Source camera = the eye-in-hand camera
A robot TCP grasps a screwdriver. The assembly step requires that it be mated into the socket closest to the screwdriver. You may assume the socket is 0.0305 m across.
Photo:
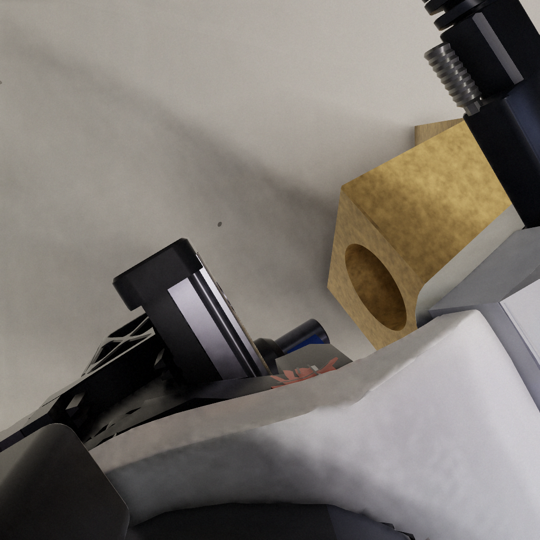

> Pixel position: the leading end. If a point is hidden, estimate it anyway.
(320, 332)
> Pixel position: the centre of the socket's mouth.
(374, 287)
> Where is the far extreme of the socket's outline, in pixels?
(359, 297)
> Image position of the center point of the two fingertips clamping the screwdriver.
(209, 392)
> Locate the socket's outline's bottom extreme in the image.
(401, 330)
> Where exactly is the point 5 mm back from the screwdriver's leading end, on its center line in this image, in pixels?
(306, 340)
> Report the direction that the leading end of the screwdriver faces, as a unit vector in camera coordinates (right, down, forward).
[0.84, -0.48, 0.27]
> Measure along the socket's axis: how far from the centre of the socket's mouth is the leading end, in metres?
0.0218 m
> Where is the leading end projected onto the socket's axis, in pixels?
(316, 322)
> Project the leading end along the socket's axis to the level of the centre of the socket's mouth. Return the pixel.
(378, 297)
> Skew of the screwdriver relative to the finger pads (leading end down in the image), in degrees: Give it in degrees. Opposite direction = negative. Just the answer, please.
3
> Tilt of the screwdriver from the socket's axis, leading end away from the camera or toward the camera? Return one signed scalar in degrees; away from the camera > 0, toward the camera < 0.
1
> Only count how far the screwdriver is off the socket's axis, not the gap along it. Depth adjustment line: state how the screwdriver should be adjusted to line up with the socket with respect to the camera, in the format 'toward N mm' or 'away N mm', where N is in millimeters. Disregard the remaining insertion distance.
toward 1.5 mm
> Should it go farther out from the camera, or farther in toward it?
Farther in toward the camera, 1.5 mm.
